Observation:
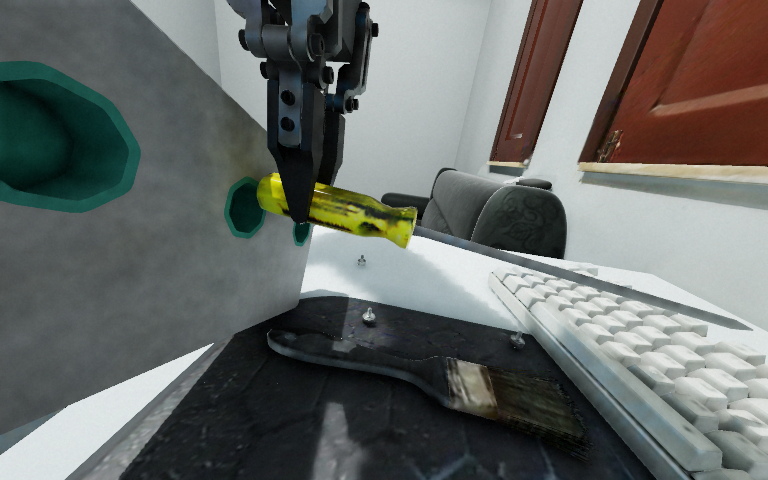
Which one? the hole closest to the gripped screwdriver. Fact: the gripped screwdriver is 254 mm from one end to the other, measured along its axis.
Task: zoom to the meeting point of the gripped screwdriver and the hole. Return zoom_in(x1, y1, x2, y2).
zoom_in(210, 80, 450, 320)
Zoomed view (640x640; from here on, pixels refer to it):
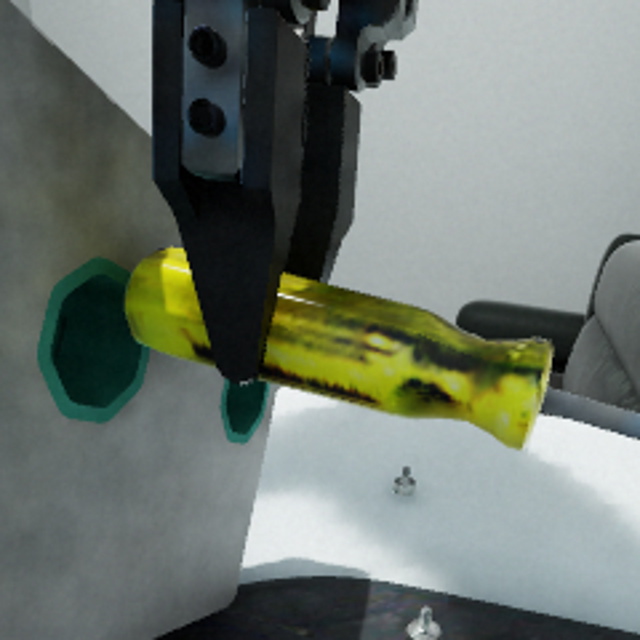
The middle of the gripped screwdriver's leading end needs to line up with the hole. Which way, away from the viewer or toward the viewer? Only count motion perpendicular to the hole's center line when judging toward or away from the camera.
Toward
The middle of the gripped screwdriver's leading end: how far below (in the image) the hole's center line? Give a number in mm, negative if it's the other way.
-11.2
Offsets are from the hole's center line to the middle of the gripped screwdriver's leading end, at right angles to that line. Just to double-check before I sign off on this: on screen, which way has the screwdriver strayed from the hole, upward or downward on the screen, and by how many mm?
Upward, 11.2 mm
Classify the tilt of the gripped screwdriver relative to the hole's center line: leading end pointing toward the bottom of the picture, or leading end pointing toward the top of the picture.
Up
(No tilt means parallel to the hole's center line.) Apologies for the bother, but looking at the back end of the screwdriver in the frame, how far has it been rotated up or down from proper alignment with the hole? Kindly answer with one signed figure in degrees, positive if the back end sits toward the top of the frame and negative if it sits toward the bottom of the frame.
-6°
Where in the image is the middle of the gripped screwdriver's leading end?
(147, 294)
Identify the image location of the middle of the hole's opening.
(102, 342)
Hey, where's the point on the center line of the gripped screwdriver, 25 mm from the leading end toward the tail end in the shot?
(258, 325)
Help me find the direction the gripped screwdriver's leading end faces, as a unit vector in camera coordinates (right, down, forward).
[-0.96, -0.27, 0.08]
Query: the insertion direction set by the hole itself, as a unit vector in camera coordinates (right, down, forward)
[-0.98, -0.17, 0.09]
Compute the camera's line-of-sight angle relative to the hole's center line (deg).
54
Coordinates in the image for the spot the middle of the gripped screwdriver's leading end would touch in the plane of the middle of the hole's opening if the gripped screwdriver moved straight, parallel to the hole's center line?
(135, 292)
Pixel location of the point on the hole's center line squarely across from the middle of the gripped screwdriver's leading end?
(115, 344)
